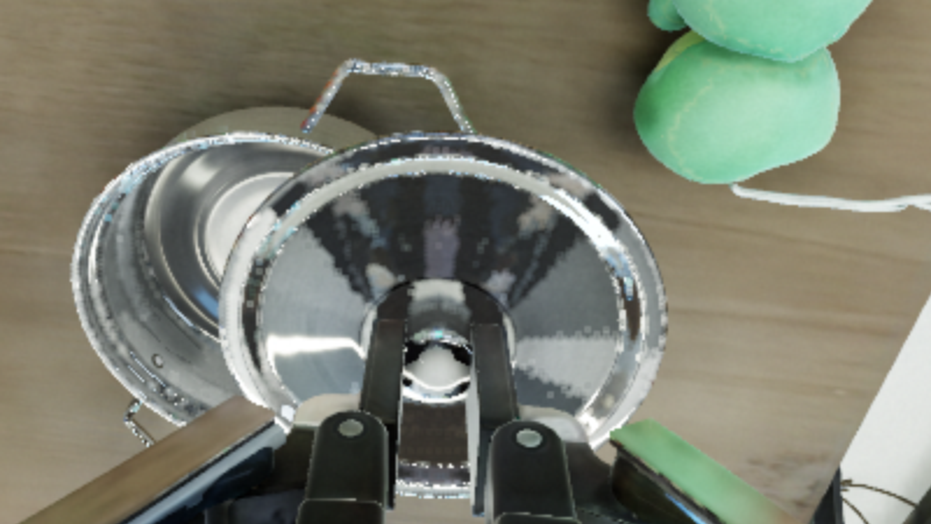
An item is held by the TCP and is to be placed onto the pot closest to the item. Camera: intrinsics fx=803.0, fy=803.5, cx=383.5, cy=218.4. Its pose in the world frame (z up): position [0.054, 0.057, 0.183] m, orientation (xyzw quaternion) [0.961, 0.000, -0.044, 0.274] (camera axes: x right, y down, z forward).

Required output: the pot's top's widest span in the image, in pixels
411

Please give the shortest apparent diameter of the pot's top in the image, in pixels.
312

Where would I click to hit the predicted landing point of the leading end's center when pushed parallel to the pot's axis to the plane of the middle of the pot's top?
[439, 300]

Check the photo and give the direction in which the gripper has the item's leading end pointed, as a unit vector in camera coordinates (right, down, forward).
[0.07, -0.48, 0.87]

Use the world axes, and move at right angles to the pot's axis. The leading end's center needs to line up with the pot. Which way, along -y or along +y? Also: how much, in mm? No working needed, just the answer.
6.6 mm -y

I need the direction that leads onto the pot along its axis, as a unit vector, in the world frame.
[0.00, 0.00, -1.00]

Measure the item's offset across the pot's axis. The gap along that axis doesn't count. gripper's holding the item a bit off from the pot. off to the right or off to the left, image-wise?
to the right

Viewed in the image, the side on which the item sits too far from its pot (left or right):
Right

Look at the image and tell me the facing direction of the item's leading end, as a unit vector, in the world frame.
[-0.01, -0.05, -1.00]

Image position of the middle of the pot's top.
[271, 316]

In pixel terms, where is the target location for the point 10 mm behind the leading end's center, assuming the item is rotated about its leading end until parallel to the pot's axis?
[436, 363]

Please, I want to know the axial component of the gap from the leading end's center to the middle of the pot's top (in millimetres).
12.3

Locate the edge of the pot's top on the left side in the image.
[70, 278]

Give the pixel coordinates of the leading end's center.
[437, 333]

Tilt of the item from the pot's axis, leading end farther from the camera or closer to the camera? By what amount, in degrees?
3 degrees farther

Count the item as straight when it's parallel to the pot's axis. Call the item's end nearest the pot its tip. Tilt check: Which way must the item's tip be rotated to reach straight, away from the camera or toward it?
The tip must be rotated 3° toward the camera.

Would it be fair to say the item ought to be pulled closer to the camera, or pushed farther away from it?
pushed
